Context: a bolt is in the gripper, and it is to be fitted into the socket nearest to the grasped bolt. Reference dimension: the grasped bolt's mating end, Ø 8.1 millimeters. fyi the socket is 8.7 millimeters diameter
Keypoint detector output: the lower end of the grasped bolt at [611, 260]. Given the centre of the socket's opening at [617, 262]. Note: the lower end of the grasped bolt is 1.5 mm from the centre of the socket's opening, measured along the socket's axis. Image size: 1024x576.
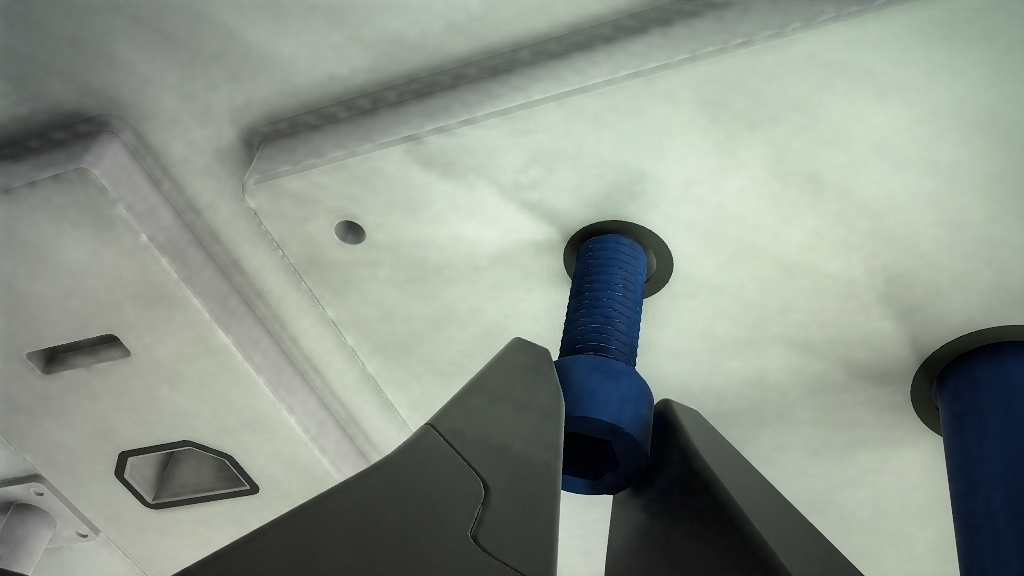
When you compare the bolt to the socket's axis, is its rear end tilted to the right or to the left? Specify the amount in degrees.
0°
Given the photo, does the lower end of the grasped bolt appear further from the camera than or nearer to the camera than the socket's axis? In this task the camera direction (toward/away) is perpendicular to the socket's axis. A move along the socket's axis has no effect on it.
nearer
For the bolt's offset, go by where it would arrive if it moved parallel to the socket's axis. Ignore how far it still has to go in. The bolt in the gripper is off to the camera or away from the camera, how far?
To the camera, 2 mm.
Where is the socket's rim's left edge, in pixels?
[579, 257]
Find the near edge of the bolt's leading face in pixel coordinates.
[615, 234]
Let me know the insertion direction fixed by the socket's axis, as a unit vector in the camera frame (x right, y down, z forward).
[0.16, -0.68, 0.71]
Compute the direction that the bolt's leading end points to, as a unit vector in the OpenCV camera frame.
[0.16, -0.69, 0.70]
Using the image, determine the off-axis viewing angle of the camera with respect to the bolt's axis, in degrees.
43°
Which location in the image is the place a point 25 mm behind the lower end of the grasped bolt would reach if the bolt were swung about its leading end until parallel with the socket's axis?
[586, 429]
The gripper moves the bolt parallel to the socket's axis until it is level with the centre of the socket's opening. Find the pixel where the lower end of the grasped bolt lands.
[613, 251]
